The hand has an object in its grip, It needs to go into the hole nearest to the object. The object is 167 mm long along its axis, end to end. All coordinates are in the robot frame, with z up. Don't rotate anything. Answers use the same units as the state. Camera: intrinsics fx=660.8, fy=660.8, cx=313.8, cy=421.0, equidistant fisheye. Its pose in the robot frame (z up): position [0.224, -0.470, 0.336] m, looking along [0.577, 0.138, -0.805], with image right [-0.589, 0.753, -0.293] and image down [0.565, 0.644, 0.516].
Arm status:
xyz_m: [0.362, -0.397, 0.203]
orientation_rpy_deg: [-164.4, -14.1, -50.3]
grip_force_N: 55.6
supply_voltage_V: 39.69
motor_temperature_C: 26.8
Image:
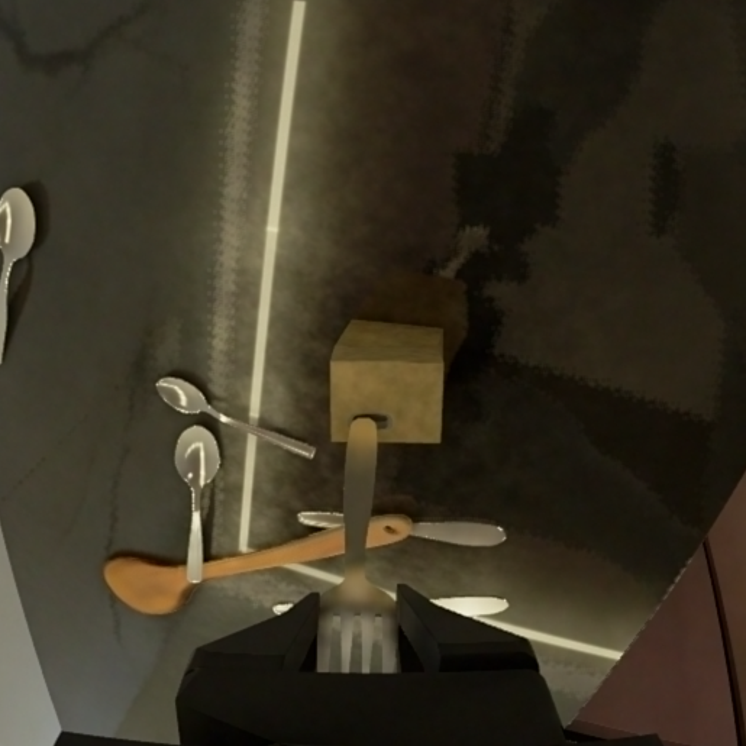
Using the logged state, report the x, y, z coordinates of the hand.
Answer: [0.362, -0.397, 0.203]
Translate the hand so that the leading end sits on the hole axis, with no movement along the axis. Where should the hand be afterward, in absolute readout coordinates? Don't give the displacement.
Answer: [0.362, -0.393, 0.203]
